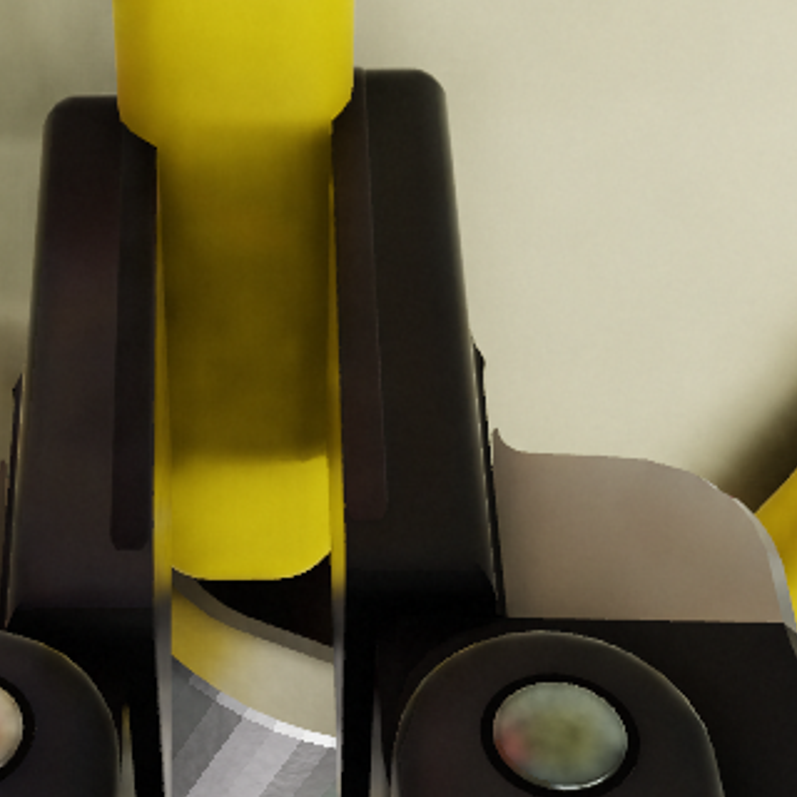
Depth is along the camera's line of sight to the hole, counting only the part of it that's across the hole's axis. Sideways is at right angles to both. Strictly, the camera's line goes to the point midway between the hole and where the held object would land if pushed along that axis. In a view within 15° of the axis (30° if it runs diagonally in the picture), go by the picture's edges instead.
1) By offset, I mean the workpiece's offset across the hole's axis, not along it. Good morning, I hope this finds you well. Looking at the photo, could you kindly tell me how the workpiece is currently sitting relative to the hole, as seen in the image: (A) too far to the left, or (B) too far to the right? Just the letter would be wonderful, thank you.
A

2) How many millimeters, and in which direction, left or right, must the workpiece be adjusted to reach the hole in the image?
2.5 mm, right

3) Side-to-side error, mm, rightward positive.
-2.5 mm

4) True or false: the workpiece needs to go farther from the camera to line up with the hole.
True

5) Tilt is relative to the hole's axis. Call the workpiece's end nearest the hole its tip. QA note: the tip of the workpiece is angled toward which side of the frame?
Right

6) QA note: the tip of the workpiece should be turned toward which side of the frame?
Left
